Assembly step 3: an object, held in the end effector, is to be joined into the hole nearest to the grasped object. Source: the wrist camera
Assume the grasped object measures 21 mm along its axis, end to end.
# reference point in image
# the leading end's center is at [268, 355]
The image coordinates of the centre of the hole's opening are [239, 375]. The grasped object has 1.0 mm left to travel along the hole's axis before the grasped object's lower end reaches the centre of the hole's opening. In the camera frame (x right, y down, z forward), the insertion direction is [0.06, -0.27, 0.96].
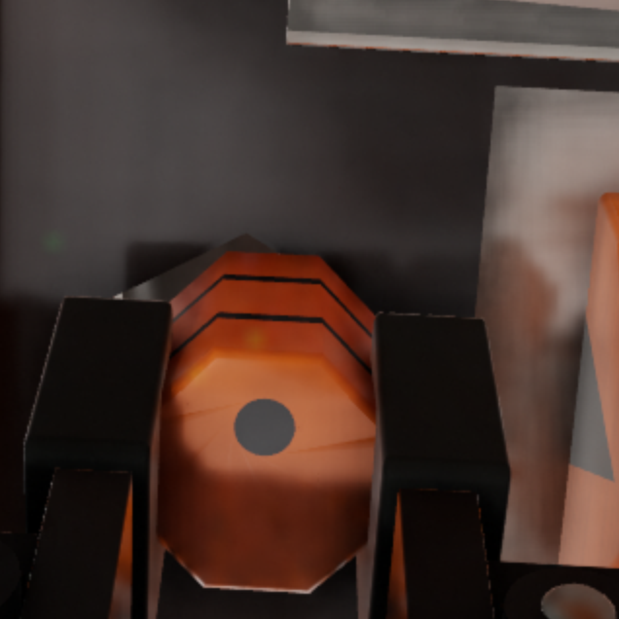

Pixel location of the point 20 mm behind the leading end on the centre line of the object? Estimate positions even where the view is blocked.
[262, 469]

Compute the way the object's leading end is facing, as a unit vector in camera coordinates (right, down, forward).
[0.05, -0.26, 0.96]

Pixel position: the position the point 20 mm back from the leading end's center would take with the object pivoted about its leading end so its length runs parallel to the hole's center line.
[258, 471]

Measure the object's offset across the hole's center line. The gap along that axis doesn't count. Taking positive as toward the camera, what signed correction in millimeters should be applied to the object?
-2 mm

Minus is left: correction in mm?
-2 mm

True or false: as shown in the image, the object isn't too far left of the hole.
True
